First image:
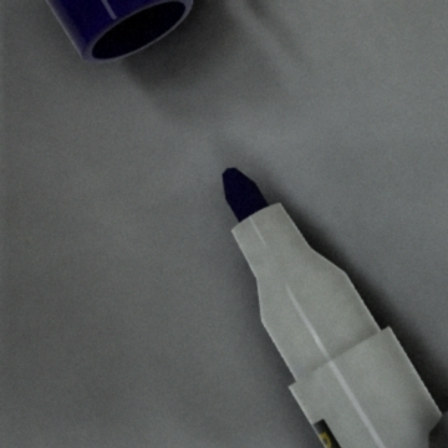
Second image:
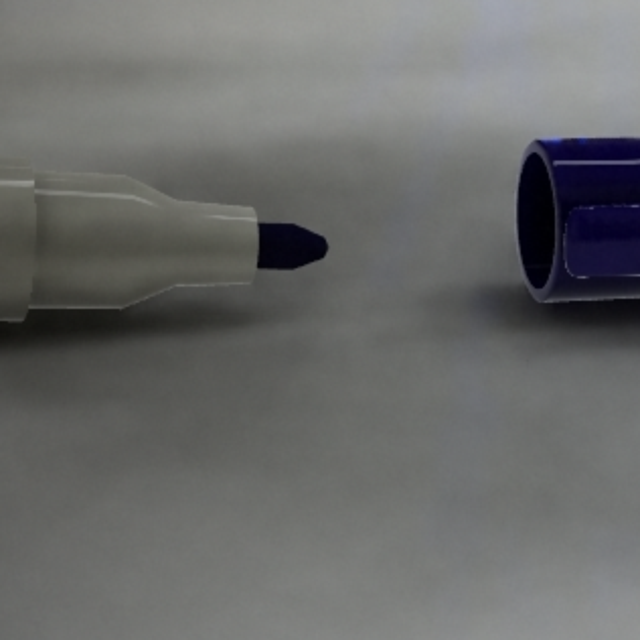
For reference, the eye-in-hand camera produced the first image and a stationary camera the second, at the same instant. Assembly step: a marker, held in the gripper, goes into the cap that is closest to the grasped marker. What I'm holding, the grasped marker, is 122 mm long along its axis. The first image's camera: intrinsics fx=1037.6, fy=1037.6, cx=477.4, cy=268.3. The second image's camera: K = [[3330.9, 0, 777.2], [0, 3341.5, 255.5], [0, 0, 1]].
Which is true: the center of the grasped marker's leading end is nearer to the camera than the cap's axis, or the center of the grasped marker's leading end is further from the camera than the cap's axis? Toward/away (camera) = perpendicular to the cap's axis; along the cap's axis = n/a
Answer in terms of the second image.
further

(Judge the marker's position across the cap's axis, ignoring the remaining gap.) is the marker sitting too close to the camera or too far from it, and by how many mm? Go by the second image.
too far from the camera, 0.9 mm

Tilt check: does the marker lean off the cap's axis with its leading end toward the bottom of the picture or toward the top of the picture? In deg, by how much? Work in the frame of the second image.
down, 4°
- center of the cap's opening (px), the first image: (139,30)
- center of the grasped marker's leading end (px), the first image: (226,168)
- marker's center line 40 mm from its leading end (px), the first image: (384,432)
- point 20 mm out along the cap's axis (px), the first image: (223,165)
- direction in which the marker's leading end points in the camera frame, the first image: [-0.52, -0.86, 0.01]
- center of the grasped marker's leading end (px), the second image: (329,247)
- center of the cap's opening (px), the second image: (536,220)
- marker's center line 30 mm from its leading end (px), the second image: (7,238)
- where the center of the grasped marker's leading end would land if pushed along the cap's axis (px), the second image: (534,240)
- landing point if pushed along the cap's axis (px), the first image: (142,34)

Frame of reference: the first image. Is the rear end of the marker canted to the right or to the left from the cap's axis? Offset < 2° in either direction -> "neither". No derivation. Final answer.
neither

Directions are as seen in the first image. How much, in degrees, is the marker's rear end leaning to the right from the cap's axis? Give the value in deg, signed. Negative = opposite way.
-1
